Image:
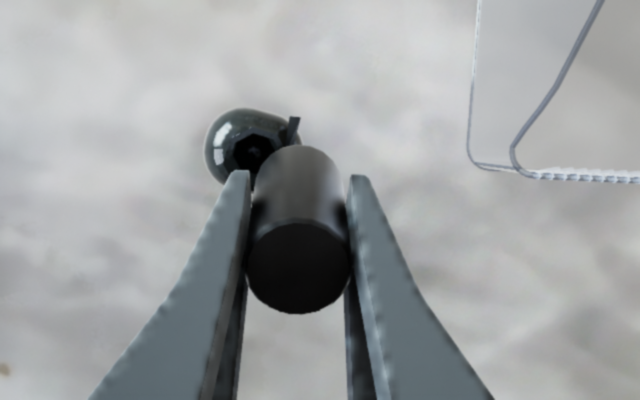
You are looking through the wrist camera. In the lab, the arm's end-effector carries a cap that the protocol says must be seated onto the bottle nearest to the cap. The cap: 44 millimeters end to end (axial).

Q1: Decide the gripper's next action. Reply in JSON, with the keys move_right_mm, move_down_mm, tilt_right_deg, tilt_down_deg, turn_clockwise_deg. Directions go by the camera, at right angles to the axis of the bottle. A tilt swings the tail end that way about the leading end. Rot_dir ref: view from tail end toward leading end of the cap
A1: {"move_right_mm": -10.0, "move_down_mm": -6.0, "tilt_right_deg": 5, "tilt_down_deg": -14, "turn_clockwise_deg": 0}

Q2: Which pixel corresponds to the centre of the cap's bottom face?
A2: (299, 186)

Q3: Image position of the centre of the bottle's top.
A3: (256, 160)

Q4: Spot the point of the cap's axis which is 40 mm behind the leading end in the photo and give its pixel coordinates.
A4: (298, 259)

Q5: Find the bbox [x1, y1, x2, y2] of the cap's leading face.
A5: [255, 144, 342, 225]

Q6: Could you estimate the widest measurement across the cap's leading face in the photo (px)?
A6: 86 px

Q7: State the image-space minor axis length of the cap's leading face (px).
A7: 81 px

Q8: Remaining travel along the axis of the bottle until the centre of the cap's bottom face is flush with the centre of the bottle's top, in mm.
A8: Unclear from nearly end-on: roughly 0 to 15 mm. A look from the side would settle it.

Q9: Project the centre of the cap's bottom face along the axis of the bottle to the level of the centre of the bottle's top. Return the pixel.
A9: (297, 184)

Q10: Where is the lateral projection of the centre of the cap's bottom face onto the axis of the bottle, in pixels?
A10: (256, 161)
